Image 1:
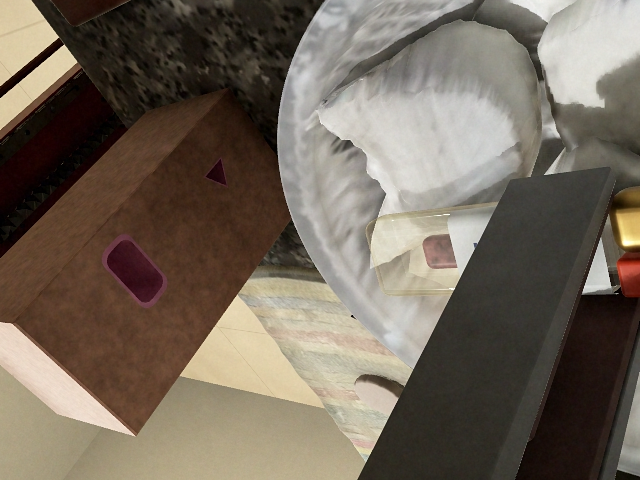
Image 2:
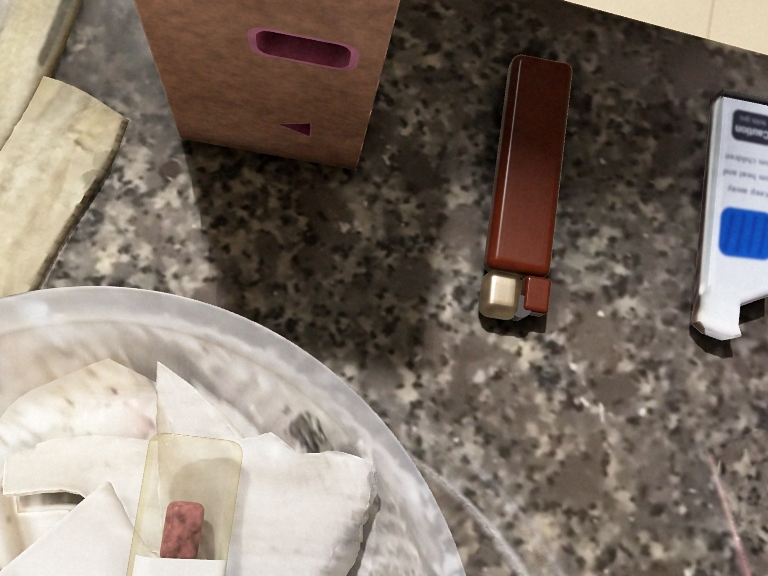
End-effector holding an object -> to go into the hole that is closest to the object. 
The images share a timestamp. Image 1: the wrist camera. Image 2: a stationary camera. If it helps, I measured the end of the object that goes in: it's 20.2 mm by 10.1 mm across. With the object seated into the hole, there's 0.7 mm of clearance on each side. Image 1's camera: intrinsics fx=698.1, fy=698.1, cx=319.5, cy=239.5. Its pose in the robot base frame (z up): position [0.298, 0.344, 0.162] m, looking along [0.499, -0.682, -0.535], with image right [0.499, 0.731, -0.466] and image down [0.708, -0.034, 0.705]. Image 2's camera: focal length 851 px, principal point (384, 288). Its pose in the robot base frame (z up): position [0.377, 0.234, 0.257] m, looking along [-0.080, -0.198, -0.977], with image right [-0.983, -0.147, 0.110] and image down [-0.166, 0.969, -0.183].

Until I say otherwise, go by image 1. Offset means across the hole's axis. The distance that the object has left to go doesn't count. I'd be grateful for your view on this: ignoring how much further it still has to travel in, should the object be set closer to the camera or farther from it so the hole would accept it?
closer

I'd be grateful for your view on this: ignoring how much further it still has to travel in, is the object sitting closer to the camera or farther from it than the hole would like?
farther

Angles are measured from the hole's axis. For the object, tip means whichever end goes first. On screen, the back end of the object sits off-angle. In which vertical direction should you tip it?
Down

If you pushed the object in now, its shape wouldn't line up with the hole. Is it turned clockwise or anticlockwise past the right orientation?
It's turned clockwise past it.

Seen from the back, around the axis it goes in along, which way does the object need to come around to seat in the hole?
Counterclockwise

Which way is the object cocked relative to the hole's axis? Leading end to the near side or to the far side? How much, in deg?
0°

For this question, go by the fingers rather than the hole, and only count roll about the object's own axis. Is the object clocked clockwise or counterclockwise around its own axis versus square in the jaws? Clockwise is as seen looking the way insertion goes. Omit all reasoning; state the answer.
clockwise
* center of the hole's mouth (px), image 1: (135, 271)
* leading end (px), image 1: (379, 256)
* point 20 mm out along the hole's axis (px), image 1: (172, 271)
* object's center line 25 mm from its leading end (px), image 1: (465, 250)
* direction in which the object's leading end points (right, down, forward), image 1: [-0.72, 0.06, 0.69]
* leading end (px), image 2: (198, 436)
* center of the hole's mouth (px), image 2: (303, 49)
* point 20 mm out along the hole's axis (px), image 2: (288, 132)
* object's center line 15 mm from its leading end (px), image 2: (187, 506)
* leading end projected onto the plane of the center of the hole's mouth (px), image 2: (268, 67)
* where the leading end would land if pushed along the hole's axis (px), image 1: (173, 260)
